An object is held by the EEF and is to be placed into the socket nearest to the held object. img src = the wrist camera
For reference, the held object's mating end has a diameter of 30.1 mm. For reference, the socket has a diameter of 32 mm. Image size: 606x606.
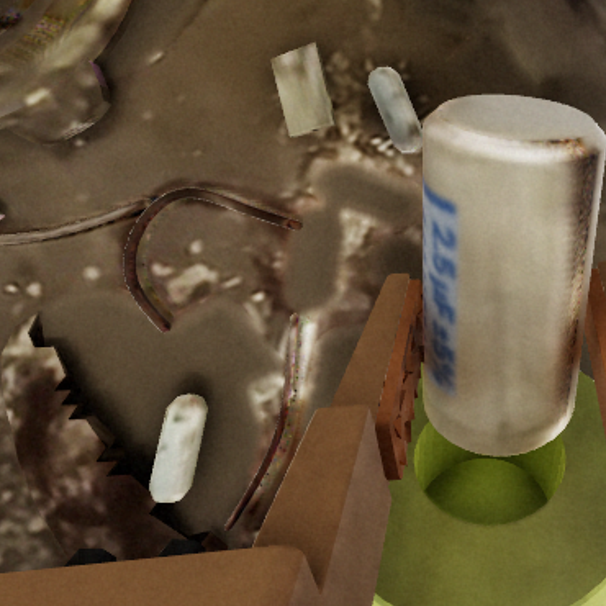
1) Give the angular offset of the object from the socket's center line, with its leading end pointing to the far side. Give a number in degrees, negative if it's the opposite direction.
-3
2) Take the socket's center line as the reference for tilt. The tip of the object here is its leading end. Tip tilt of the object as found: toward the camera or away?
As found, the tip is tilted 3° toward the camera.
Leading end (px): (499, 398)
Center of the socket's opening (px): (491, 452)
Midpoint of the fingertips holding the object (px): (506, 297)
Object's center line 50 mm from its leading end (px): (520, 167)
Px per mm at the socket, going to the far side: 4.1
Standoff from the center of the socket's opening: 16.3 mm
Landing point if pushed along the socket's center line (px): (493, 452)
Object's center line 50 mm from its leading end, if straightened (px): (526, 174)
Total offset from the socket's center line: 0.4 mm
